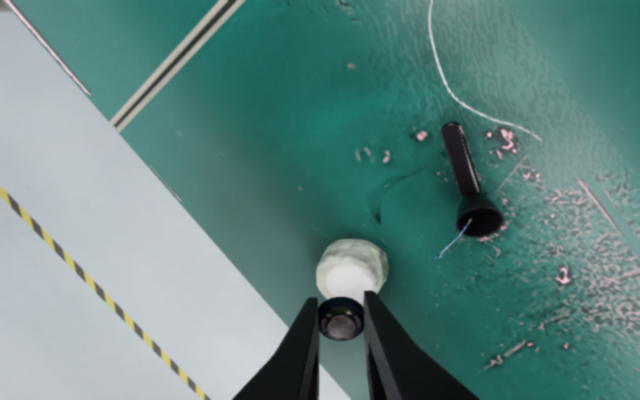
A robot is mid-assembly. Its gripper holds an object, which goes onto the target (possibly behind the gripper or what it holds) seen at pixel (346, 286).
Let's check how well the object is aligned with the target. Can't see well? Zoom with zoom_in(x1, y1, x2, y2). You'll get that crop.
zoom_in(300, 220, 420, 340)
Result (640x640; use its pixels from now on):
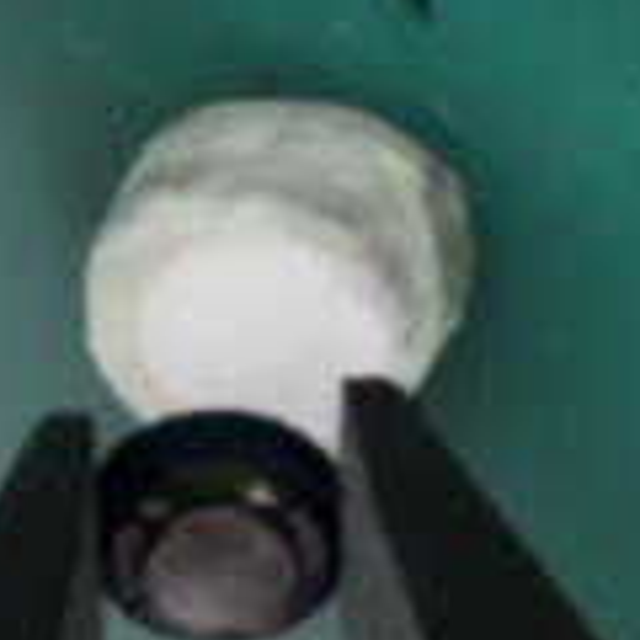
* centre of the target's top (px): (249, 355)
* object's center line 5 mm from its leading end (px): (220, 575)
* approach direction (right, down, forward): [0.25, -0.43, 0.87]
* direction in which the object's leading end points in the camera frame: [0.02, -0.44, 0.90]
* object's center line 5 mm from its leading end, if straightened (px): (200, 573)
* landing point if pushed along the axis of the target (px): (267, 336)
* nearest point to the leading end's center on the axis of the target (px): (197, 532)

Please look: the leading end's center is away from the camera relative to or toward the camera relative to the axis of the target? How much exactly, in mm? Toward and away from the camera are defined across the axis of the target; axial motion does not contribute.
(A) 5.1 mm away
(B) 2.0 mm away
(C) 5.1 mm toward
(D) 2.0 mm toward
D

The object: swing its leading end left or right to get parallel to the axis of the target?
right

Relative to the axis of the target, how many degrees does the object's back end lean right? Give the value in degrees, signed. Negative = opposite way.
13

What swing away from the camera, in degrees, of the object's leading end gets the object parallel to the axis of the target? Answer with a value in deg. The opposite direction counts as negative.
-3

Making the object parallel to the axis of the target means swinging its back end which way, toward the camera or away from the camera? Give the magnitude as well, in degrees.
away, 3°
